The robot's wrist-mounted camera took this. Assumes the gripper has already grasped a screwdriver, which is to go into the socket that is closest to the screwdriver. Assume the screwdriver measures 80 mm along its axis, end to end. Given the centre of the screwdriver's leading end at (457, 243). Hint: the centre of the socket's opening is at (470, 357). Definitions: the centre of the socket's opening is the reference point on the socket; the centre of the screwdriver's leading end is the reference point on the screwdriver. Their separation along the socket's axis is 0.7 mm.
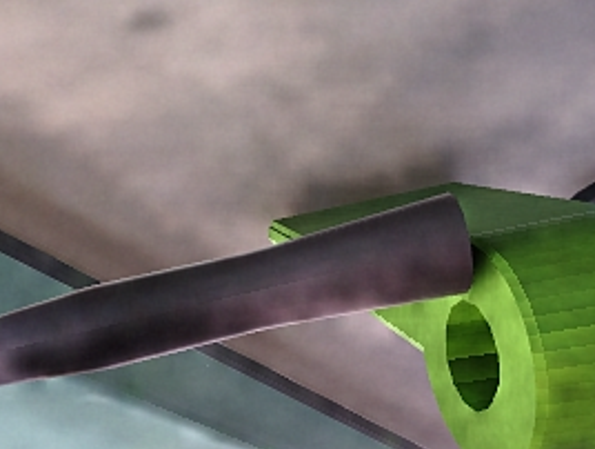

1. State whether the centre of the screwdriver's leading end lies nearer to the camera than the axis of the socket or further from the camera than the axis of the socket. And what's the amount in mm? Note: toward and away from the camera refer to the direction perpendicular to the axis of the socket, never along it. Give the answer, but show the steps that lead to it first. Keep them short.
Leading end at (457, 243), socket at (470, 357)
Gap along the axis ≈ 0.7 mm
Pushed straight in, it lands at (468, 240)
Its miss has a component of 18.9 px nearer to the camera
Scale that way ≈ 6.08 px/mm
Offset = 18.9 / 6.08 = 3.1 mm
So: 3.1 mm nearer
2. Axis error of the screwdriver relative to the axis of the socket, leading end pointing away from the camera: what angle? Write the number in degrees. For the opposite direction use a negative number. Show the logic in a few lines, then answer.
If it were straight, the screwdriver would be seen about 69° from end-on
It's seen about 79° from end-on
Its tail end leans 79 - 69 = 10° further from the camera, so its leading end points nearer to the camera
So: -10
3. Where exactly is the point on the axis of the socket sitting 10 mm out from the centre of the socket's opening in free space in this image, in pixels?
(327, 380)
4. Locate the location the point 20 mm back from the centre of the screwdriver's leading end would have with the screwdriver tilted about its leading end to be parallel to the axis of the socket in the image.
(171, 298)
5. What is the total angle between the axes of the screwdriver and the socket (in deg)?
10
